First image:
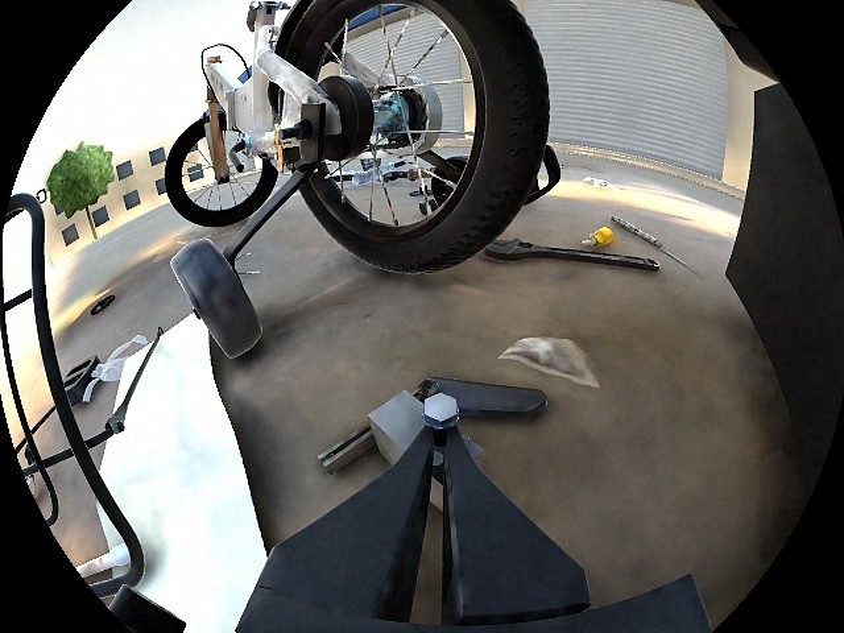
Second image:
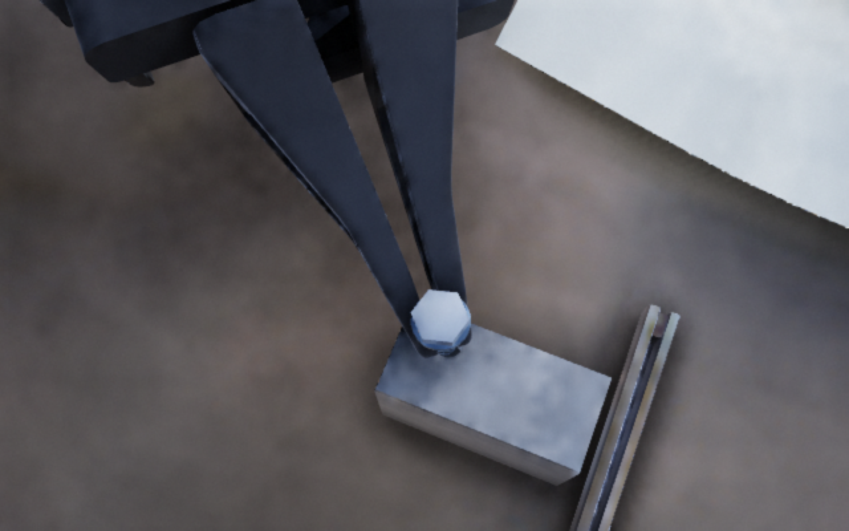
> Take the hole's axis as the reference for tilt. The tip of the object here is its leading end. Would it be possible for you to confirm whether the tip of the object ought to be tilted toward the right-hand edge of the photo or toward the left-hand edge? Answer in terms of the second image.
It ought to be tilted toward the left-hand edge.

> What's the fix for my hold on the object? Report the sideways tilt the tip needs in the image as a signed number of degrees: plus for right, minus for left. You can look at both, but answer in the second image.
-2.6°

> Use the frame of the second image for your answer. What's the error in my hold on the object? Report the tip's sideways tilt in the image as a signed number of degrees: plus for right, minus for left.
2.6°

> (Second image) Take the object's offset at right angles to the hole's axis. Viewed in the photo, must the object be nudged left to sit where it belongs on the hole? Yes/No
No

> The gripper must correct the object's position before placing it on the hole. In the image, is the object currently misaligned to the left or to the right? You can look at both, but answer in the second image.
To the left

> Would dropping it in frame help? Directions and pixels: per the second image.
No
